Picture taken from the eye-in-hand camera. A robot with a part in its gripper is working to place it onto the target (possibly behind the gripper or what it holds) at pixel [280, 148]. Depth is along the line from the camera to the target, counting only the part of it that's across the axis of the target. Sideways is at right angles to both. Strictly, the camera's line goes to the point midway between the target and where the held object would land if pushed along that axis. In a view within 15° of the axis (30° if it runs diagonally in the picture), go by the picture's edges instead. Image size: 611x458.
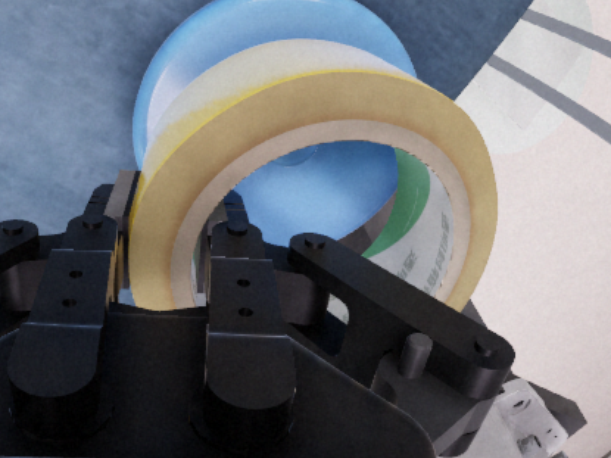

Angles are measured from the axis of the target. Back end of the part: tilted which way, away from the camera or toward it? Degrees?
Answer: Toward the camera, 3°
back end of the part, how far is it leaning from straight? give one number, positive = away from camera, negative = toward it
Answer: -3°
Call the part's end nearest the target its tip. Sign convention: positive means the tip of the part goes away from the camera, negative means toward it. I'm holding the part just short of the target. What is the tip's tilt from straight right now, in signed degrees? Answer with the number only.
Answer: 3
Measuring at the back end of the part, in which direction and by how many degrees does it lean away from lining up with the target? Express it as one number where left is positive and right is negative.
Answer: -3°
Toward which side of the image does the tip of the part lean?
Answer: Left
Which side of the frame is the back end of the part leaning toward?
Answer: Right
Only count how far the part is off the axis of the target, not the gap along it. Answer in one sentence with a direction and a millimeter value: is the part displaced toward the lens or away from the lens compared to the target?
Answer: It is displaced 14.7 mm away from the lens.
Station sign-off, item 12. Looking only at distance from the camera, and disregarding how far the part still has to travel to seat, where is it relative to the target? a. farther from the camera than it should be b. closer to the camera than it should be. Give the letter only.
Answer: a
